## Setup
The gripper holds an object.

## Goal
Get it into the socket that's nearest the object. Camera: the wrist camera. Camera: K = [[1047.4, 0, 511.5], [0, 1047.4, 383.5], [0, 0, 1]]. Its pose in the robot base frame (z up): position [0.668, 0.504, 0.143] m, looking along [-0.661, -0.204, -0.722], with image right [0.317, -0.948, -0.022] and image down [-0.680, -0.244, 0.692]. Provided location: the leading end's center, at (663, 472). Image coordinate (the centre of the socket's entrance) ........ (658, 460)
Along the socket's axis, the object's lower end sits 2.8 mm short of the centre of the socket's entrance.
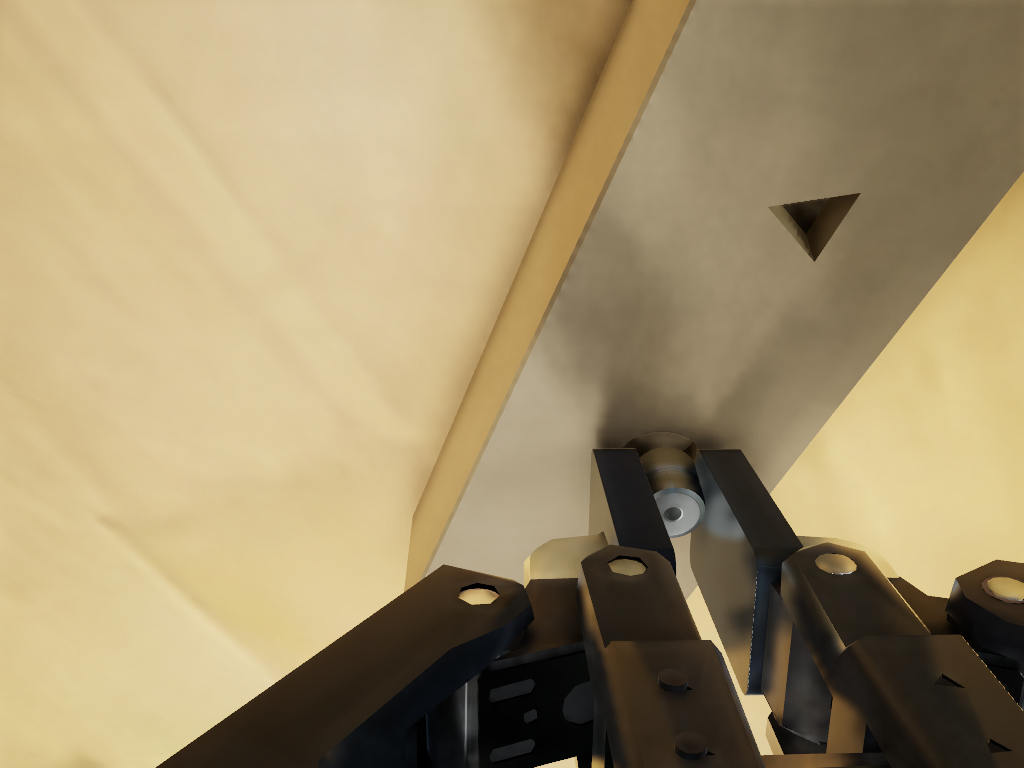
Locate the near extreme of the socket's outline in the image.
(655, 432)
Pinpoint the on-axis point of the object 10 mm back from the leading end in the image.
(672, 510)
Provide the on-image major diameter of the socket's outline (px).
84
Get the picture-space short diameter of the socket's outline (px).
56
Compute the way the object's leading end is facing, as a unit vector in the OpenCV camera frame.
[-0.02, -0.52, 0.85]
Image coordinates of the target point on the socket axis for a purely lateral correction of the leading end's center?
(660, 473)
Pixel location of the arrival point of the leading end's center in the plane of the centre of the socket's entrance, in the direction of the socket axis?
(661, 459)
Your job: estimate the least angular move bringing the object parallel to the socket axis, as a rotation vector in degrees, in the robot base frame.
[2, -12, 0]
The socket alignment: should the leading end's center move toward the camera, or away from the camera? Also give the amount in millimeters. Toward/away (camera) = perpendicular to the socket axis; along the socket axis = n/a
0.2 mm away
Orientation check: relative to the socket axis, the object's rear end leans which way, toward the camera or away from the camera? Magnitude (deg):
11.7° toward
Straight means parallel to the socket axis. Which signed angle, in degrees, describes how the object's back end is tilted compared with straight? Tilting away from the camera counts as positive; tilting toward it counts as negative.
-11.7°
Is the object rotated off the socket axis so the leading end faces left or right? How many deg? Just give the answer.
4.5° left
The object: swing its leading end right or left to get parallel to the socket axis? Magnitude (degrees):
4.5° right
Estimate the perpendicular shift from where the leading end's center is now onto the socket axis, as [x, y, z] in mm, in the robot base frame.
[-0.4, 0.4, 0.0]
